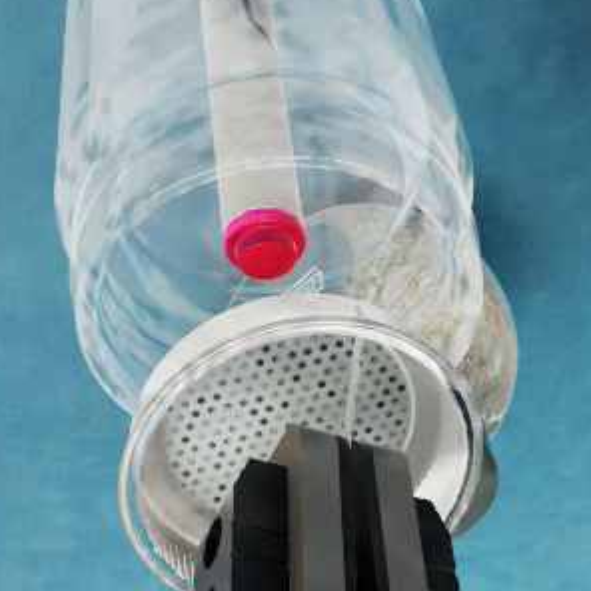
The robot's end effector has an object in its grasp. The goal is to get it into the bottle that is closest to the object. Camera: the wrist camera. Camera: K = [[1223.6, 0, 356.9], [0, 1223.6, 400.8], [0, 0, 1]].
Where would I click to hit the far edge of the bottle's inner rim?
(299, 445)
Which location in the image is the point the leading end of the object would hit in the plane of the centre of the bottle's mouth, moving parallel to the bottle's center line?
(282, 378)
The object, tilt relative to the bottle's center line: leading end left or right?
left
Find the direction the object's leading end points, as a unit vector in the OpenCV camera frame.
[-0.23, -0.54, 0.81]
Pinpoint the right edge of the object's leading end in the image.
(433, 396)
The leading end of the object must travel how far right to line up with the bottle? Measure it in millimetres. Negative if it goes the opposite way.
1.2
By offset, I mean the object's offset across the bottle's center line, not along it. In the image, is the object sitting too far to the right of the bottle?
No
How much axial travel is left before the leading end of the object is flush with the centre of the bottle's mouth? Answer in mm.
9.9 mm
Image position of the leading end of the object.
(288, 425)
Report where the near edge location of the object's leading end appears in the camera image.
(267, 295)
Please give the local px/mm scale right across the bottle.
6.9
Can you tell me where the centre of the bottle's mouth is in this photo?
(284, 322)
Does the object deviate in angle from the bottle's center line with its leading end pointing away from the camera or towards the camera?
away
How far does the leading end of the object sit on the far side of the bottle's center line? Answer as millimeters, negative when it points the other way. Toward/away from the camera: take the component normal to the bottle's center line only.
11.3
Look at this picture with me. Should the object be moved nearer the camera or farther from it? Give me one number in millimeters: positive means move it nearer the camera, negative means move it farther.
+11.3 mm
